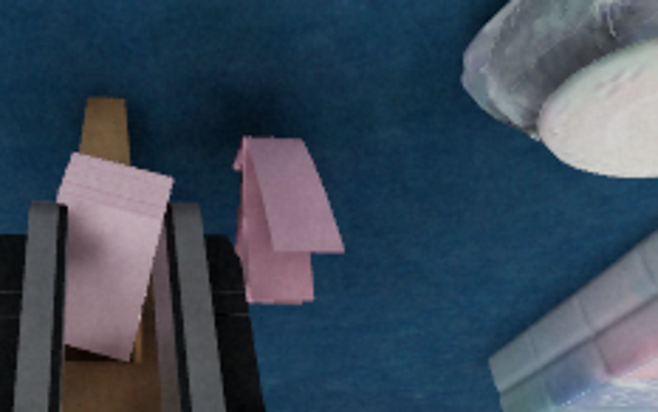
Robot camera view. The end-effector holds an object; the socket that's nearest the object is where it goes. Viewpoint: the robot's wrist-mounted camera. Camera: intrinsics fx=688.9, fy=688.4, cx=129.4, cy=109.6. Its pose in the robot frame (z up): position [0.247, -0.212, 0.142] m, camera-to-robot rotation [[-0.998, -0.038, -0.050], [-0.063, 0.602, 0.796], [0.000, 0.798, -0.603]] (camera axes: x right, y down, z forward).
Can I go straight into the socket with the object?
Not yet. Turn the object 14.3 deg counterclockwise, as seen from its rear end. Then slide it straight in.
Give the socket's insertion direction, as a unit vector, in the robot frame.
[0.00, 1.00, 0.00]
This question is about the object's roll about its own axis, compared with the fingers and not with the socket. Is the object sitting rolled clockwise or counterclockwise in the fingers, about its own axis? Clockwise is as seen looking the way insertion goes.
Clockwise
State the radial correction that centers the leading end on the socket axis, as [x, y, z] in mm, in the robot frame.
[0.1, 0.0, 0.3]
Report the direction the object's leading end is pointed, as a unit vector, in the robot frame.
[0.01, 1.00, -0.01]
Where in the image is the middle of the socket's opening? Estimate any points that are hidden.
[99, 334]
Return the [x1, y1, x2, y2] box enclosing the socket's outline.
[55, 306, 142, 362]
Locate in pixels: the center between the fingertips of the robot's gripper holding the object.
[112, 258]
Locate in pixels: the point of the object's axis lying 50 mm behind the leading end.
[108, 251]
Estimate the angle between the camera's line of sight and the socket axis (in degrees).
19.1 deg
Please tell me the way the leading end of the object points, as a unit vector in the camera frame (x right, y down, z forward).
[-0.07, 0.59, 0.80]
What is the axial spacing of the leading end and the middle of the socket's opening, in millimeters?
1 mm
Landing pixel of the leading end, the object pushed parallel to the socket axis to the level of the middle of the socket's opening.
[99, 332]
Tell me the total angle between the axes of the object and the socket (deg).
0.8 deg
